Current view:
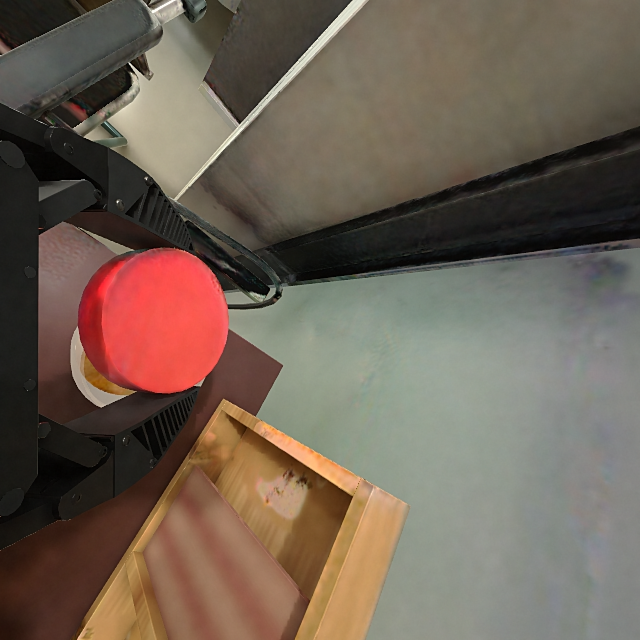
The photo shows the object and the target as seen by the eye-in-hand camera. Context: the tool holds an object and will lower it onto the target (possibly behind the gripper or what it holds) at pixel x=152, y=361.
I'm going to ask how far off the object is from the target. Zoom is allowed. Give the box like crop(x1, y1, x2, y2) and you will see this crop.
crop(0, 130, 390, 520)
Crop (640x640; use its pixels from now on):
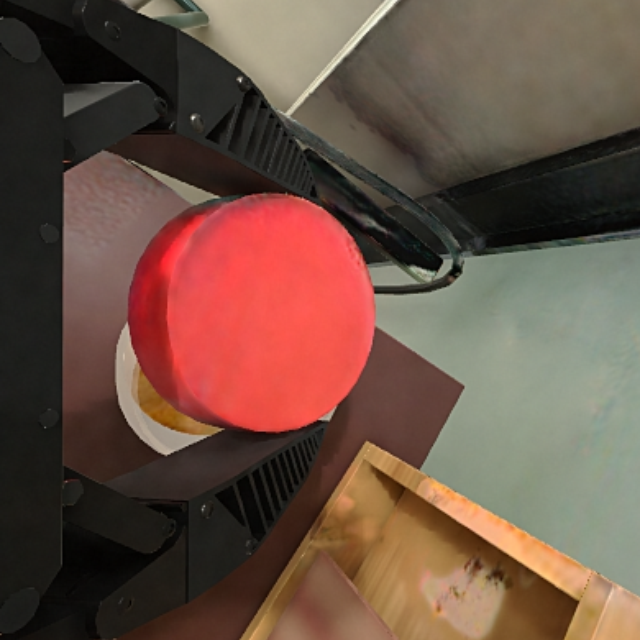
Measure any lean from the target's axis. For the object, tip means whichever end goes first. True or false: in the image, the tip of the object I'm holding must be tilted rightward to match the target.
True
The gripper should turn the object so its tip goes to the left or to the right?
So the tip goes to the right.
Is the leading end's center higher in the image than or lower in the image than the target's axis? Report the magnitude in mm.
higher, 23.8 mm
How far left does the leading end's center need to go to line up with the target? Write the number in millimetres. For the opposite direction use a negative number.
-0.3
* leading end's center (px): (259, 312)
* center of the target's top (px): (250, 380)
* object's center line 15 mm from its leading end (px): (292, 312)
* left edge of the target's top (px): (129, 392)
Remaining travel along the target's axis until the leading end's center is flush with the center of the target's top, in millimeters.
Hard to tell when looking along the axis: roughly 4 to 25 mm. A look from the side would help.
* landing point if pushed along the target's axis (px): (248, 311)
